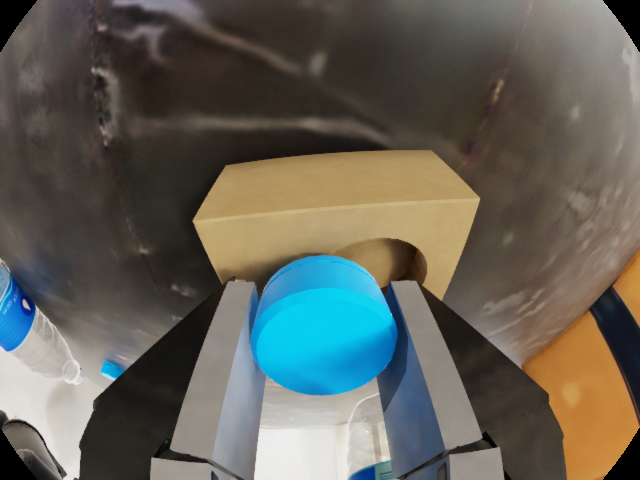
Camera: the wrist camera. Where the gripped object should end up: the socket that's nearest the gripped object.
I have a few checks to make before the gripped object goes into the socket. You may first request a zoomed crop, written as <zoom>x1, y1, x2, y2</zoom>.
<zoom>120, 120, 460, 460</zoom>
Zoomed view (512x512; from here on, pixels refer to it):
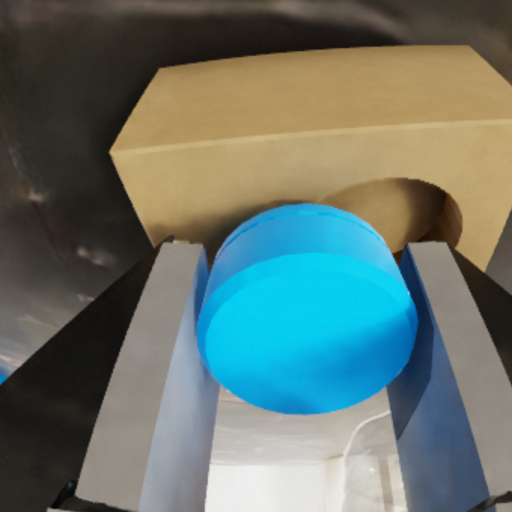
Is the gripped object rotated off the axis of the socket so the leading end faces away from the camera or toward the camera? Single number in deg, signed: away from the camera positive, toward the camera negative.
20.5
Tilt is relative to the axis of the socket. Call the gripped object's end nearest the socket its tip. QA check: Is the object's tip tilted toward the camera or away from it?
The tip is tilted 20.5° away from the camera.
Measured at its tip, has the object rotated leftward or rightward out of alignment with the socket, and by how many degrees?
Leftward, 3.3°
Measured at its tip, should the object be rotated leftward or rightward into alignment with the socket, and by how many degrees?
Rightward, 3.3°
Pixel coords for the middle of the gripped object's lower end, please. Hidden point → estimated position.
[303, 287]
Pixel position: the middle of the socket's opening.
[377, 246]
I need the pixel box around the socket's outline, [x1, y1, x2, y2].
[288, 177, 462, 295]
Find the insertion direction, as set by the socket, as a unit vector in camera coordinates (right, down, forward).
[-0.05, -0.64, 0.76]
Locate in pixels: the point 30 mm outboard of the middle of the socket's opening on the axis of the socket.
[413, 414]
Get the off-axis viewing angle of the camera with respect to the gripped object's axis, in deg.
35.5°
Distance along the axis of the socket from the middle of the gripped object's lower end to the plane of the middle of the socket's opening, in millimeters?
7.2 mm
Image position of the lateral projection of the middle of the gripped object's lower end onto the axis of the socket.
[385, 280]
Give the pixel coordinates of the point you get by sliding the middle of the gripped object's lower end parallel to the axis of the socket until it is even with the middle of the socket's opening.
[301, 253]
